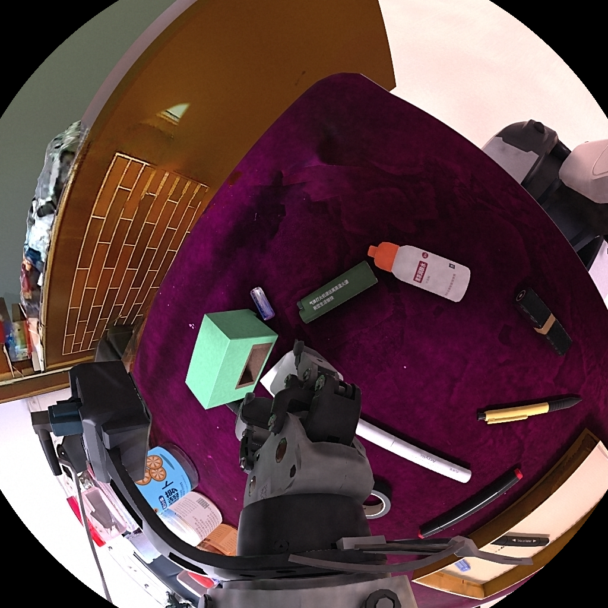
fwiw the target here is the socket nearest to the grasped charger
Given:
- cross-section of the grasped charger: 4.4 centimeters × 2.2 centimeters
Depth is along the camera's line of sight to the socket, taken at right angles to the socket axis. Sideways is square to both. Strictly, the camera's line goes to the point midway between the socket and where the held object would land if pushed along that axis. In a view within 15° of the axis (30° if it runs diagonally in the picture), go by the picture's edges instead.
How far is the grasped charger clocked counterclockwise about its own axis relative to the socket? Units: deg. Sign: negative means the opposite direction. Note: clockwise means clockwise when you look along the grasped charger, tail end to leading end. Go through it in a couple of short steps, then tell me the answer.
Across its leading end, its midline runs from (275, 385) to (295, 349)
Matched to the socket, that would run from (275, 385) to (294, 349)
So it's rolled about 1° clockwise
Answer: -1

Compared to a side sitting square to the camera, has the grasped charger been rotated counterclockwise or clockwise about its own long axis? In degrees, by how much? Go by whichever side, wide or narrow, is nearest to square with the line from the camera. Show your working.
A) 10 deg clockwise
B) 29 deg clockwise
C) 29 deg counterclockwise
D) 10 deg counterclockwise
Across its leading end, its midline runs from (275, 385) to (295, 349)
Square to the camera, that would run from (270, 385) to (299, 350)
So it's rolled about 29° counterclockwise
Answer: C

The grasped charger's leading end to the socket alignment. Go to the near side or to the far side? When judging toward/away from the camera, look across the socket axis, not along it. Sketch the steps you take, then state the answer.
Leading end at (284, 368), socket at (253, 366)
Gap along the axis ≈ 33.6 mm
Pushed straight in, it lands at (259, 346)
Its miss has a component of 8.8 px to the near side
Scale that way ≈ 0.54 px/mm
Offset = 8.8 / 0.54 = 16.3 mm
Answer: far side

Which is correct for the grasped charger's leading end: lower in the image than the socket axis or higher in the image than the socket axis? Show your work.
Leading end at (284, 368), socket at (253, 366)
Gap along the axis ≈ 33.6 mm
Pushed straight in, it lands at (259, 346)
Its miss has a component of 19.0 px toward the top of the picture
Scale that way ≈ 1.03 px/mm
Offset = 19.0 / 1.03 = 18.4 mm
Answer: higher

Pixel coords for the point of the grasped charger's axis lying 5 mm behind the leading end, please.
(289, 371)

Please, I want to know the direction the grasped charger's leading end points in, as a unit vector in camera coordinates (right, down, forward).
[-0.76, -0.49, 0.42]

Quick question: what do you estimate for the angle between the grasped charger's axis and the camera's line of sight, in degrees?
70 deg

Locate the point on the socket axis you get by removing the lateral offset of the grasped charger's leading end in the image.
(276, 388)

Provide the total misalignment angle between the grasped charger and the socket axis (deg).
5 deg
